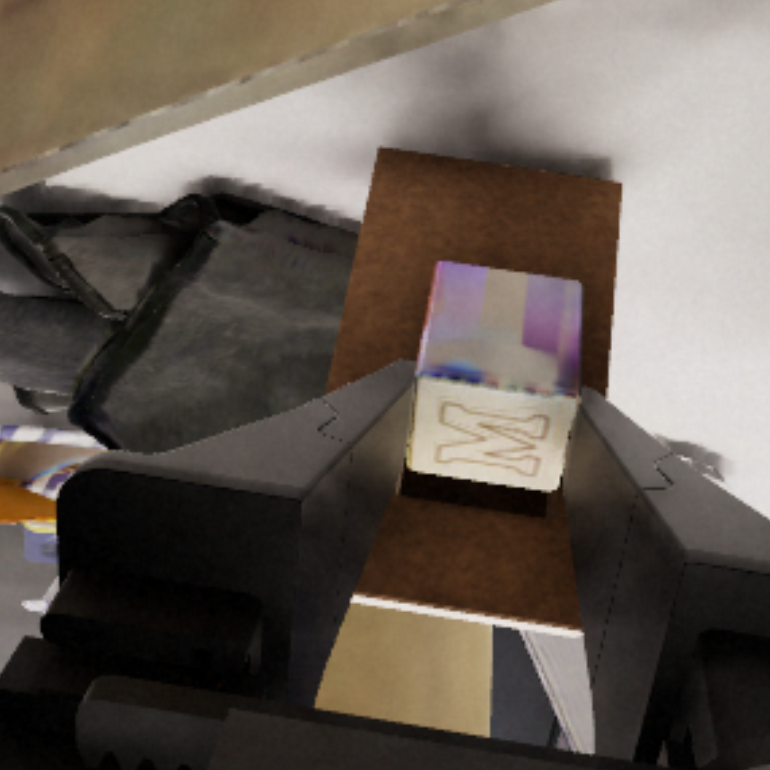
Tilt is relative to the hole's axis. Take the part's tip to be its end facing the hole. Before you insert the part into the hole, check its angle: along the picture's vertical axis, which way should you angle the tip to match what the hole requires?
Up

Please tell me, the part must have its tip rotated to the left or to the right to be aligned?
To the right.

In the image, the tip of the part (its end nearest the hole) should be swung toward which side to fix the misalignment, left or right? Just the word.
right
